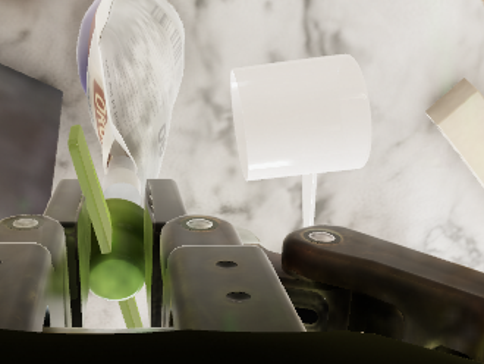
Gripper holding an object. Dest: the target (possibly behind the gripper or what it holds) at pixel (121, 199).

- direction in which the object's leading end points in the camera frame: [-0.04, -0.58, 0.82]

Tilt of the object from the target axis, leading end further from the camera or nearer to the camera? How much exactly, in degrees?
0 degrees

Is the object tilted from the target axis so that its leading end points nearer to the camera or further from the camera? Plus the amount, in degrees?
0 degrees

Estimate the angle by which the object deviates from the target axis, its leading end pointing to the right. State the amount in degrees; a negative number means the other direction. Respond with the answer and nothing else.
1
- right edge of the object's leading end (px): (151, 225)
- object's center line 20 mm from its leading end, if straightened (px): (115, 278)

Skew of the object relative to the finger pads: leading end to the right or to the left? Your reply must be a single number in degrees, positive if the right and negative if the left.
0

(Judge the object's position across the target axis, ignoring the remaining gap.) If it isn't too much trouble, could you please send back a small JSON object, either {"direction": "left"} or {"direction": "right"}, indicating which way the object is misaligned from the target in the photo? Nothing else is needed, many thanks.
{"direction": "left"}

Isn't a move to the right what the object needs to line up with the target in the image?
Yes
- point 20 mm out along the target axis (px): (122, 247)
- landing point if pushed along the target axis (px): (115, 200)
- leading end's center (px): (115, 225)
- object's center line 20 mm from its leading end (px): (113, 278)
